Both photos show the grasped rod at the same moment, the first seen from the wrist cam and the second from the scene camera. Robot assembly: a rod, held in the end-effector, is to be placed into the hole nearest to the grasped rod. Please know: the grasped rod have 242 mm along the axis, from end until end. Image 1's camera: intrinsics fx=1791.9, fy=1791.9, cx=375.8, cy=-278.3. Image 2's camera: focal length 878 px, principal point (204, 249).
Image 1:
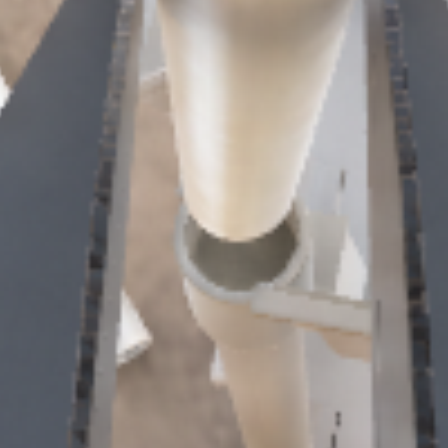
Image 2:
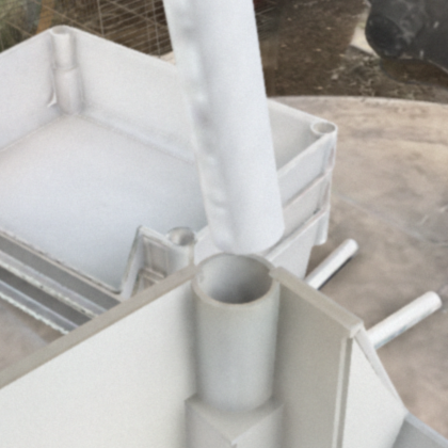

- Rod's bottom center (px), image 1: (239, 182)
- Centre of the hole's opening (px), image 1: (242, 232)
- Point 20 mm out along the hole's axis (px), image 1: (235, 191)
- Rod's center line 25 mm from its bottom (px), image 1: (241, 153)
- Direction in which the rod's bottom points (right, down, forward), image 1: [-0.08, 0.37, 0.93]
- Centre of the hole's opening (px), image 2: (235, 278)
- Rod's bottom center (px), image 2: (247, 232)
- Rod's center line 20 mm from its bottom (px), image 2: (232, 142)
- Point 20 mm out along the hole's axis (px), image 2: (235, 198)
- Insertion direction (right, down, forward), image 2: [0.02, 0.78, 0.62]
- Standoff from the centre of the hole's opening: 13.2 mm
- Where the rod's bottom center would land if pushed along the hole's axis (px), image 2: (246, 284)
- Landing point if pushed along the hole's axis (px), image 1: (243, 210)
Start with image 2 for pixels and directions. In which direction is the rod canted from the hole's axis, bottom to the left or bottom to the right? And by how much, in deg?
Right, 9 deg
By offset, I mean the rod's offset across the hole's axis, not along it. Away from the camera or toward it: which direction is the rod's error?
Toward the camera.
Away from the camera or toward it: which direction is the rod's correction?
Away from the camera.
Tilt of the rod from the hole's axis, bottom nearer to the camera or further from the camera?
Nearer
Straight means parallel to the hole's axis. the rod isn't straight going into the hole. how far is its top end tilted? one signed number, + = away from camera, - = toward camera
+2°
